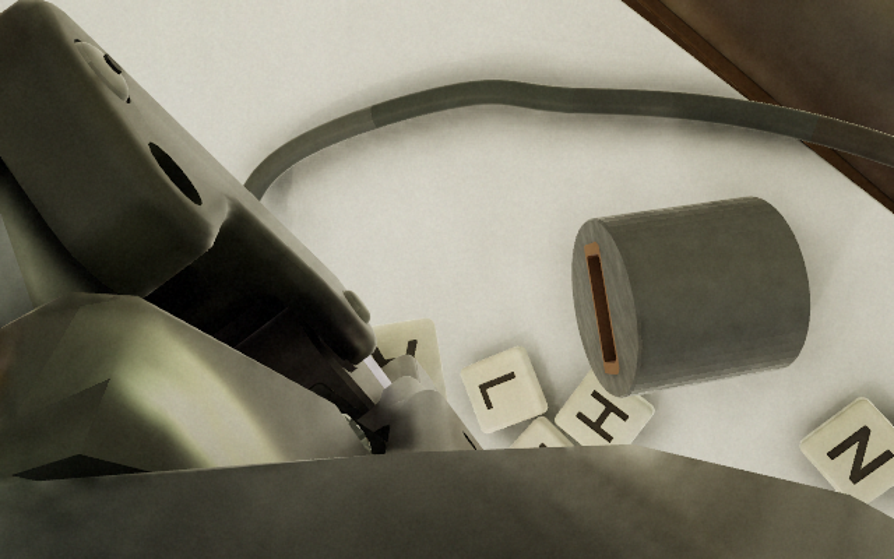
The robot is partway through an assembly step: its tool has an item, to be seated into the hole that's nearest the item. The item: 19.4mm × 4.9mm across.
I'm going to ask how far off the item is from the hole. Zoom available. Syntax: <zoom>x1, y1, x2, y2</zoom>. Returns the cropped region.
<zoom>370, 190, 690, 510</zoom>
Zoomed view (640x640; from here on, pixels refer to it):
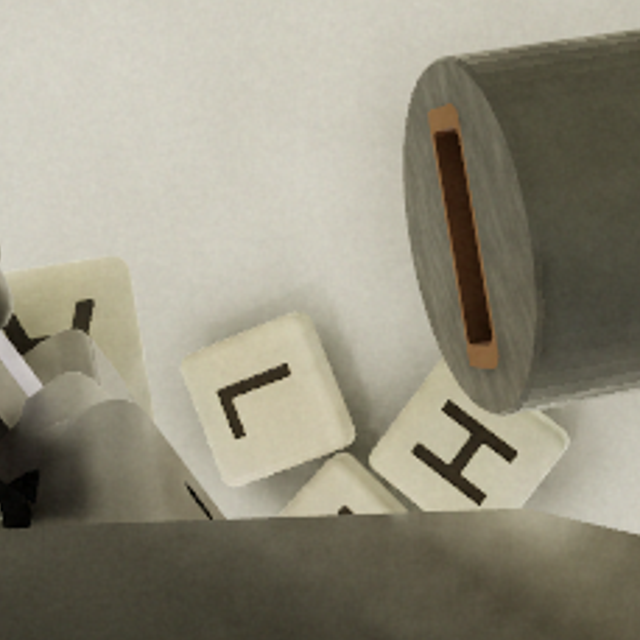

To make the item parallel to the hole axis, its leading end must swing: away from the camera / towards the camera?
Towards

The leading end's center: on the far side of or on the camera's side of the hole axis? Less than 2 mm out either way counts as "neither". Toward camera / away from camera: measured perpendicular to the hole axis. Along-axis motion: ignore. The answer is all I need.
Far side

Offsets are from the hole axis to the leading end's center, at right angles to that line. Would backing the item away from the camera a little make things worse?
Yes

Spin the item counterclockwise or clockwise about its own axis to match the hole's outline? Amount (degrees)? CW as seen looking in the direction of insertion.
Clockwise, 2 deg
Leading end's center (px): [137, 349]
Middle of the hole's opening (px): [463, 236]
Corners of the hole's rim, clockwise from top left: [433, 132], [456, 124], [494, 346], [468, 345]
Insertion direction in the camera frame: [0.98, -0.15, 0.16]
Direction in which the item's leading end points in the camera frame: [0.91, -0.12, 0.39]
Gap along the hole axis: 33.3 mm
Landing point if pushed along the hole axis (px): [451, 297]
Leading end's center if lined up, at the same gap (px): [137, 288]
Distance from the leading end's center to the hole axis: 9.0 mm
